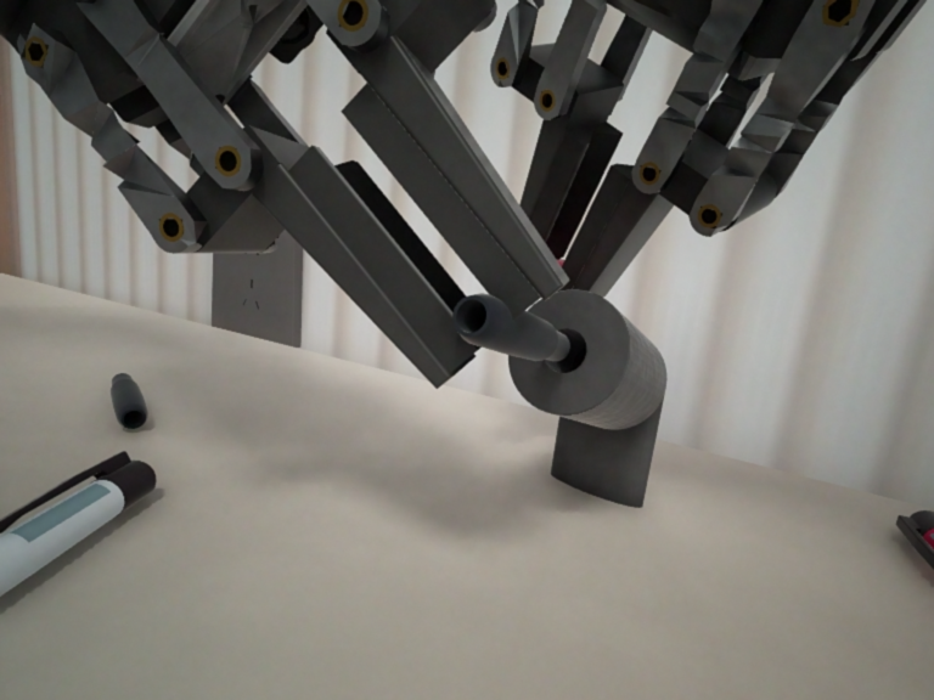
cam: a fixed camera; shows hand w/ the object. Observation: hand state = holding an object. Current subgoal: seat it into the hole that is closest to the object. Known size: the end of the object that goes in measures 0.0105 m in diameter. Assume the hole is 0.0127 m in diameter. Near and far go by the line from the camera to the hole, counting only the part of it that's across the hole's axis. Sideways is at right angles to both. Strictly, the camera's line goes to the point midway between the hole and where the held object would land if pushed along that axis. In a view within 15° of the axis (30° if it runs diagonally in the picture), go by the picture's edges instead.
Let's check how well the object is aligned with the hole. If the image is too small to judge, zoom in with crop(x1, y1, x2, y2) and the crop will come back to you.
crop(480, 250, 640, 410)
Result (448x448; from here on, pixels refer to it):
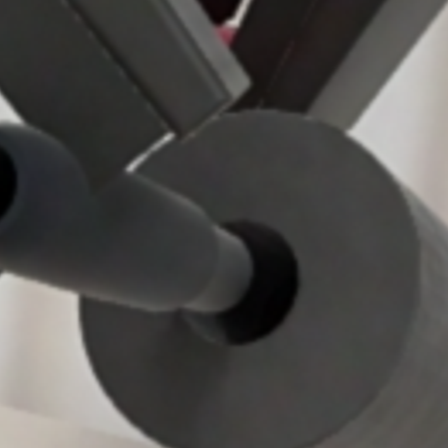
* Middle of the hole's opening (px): (236, 282)
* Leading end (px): (212, 271)
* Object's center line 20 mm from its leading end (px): (137, 244)
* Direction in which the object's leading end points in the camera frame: [0.46, 0.11, 0.88]
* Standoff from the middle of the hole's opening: 5.0 mm
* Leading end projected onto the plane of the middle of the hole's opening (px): (231, 282)

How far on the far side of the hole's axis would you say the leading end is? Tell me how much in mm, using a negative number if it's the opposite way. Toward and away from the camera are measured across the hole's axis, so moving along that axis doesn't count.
0.6

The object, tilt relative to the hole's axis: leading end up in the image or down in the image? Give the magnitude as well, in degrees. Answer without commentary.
3° up

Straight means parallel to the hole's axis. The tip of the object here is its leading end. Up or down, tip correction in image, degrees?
Down 3°

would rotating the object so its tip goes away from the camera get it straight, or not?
no

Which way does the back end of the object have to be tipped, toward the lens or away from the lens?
Away from the lens
